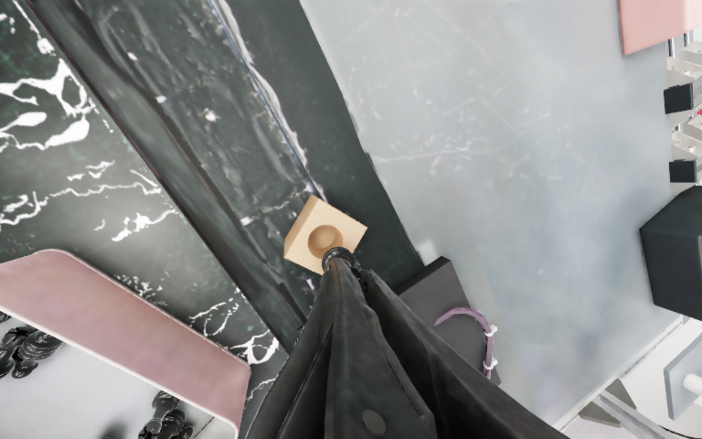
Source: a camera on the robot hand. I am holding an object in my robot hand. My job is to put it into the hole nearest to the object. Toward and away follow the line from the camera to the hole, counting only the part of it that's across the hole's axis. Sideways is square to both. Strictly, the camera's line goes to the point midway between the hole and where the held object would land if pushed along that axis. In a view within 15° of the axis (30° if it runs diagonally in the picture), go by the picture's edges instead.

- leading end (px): [337, 261]
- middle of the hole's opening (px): [325, 242]
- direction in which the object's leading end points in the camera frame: [-0.27, -0.17, 0.95]
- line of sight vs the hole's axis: 18°
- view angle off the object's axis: 24°
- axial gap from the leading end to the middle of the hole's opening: 0.0177 m
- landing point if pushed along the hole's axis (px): [331, 252]

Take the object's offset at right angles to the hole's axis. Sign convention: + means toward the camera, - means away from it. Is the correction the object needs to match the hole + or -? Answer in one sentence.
The correction is +.

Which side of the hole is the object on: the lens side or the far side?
the far side

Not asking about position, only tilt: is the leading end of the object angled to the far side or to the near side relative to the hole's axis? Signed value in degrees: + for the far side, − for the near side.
-1
